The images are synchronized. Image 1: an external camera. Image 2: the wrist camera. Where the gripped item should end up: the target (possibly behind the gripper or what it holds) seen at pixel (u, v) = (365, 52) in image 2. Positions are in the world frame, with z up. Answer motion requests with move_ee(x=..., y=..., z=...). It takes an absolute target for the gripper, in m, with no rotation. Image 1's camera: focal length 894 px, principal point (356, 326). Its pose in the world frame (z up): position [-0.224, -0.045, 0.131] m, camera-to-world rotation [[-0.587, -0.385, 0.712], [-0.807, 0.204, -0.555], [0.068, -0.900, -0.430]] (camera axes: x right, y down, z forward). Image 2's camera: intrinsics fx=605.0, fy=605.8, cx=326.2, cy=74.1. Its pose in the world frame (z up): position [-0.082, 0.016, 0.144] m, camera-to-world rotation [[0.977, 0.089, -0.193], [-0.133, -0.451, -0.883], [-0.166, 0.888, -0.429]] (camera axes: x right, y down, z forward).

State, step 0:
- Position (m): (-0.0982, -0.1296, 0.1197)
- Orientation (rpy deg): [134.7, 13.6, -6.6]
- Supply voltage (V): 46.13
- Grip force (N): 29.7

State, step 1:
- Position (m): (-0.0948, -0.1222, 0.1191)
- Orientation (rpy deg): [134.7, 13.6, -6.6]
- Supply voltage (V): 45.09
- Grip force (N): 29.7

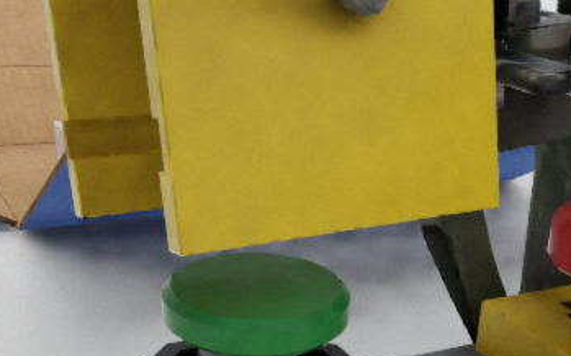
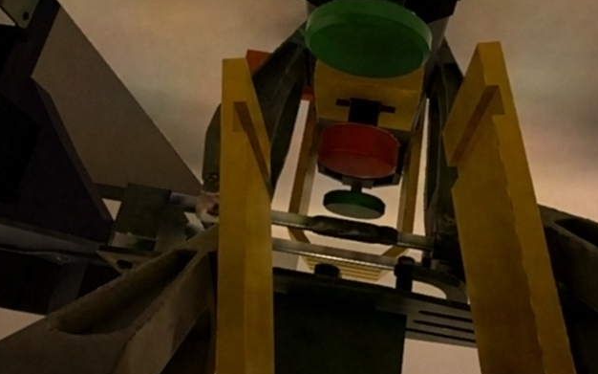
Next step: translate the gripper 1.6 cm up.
move_ee(x=-0.0948, y=-0.1222, z=0.1351)

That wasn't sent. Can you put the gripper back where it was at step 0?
move_ee(x=-0.0982, y=-0.1296, z=0.1197)
